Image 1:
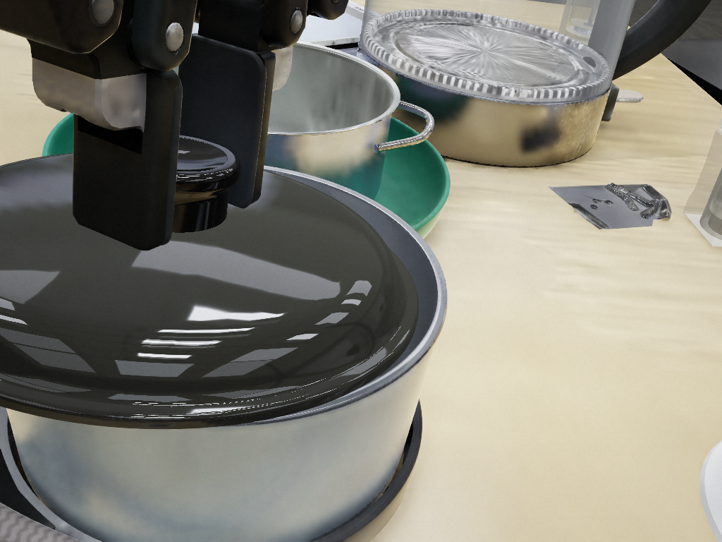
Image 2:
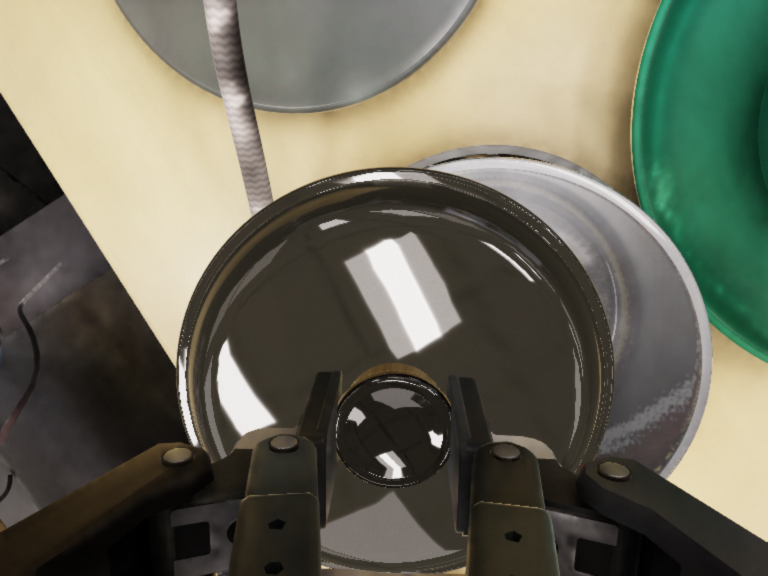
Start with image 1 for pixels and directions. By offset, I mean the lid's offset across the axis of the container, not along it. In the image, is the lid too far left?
Yes
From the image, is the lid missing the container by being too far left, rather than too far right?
Yes
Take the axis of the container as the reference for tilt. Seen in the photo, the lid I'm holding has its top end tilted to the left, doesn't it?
No
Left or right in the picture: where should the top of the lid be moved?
Left
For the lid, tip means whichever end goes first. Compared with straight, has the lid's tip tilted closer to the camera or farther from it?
Closer to the camera.
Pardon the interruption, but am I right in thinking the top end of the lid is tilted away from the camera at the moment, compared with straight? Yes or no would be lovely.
Yes
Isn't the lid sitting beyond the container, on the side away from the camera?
No
